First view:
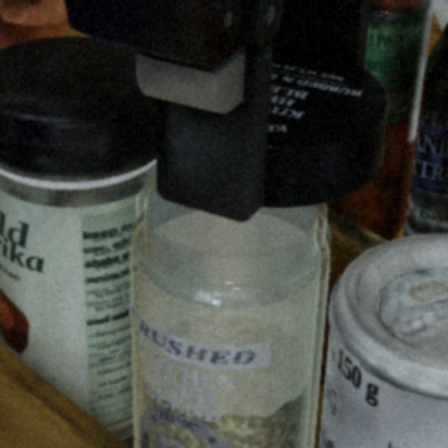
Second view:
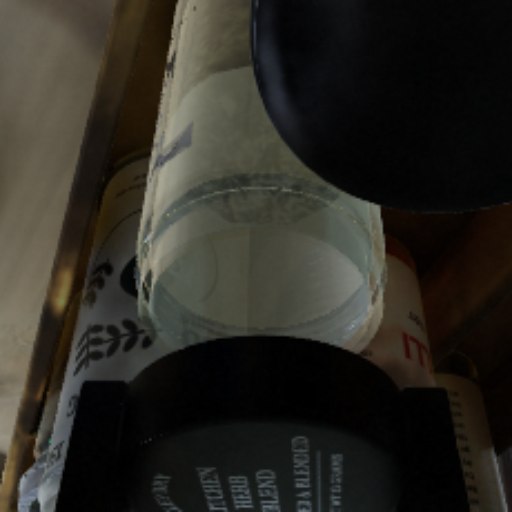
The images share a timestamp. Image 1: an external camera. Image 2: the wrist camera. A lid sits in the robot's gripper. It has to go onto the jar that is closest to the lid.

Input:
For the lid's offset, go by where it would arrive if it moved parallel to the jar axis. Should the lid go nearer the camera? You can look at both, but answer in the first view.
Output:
No
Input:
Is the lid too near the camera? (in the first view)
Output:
Yes
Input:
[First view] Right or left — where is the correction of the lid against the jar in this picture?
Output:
Left
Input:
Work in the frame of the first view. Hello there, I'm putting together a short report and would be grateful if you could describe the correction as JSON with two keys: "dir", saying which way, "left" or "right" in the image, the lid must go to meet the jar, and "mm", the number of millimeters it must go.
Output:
{"dir": "left", "mm": 8}
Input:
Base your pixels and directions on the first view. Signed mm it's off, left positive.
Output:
-8 mm
